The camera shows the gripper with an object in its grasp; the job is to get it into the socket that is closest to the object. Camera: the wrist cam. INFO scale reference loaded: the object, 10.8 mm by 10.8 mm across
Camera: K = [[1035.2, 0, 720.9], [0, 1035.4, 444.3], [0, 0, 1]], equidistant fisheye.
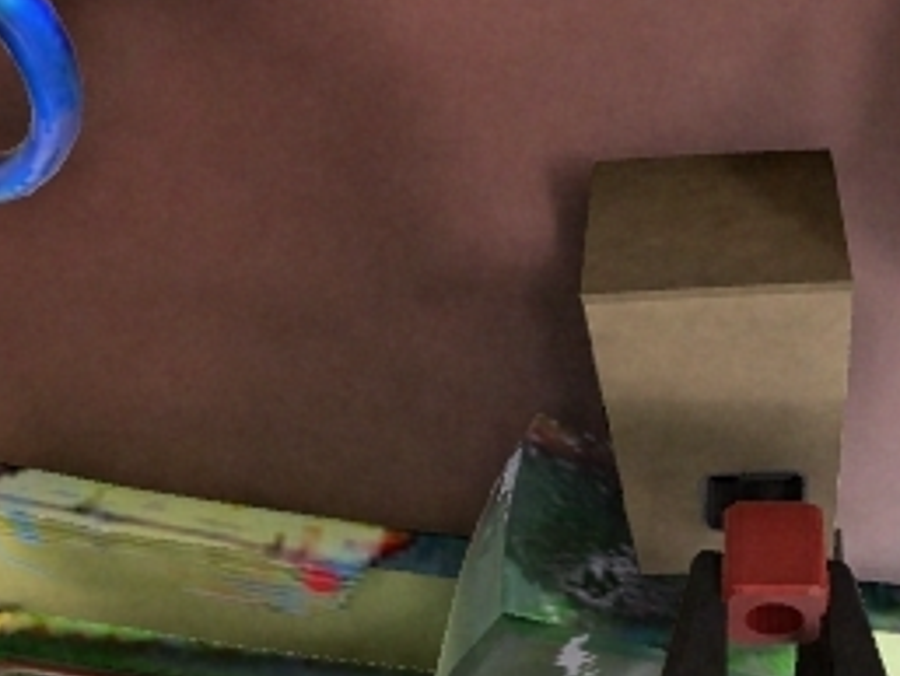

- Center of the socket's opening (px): (753,502)
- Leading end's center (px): (772,529)
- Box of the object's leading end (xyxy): [724, 498, 824, 557]
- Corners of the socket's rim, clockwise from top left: (701,476), (804,471), (802,527), (707,531)
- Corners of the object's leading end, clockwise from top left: (724,498), (824,498), (817,557), (724,557)
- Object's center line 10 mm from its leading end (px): (774,603)
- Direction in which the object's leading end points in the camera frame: [0.02, -0.74, 0.67]
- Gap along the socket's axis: 4.8 mm
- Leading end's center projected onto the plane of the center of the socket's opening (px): (770,493)

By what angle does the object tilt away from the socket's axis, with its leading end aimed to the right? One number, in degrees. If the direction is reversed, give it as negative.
2

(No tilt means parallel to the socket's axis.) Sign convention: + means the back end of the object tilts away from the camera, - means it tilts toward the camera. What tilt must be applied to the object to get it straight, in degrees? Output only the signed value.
+5

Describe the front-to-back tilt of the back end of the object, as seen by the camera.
Leaning toward the camera

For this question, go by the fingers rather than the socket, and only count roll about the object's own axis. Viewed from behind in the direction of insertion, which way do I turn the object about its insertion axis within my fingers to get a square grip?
Clockwise

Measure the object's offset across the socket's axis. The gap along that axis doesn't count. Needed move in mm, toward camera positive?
-1.7 mm
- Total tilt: 5°
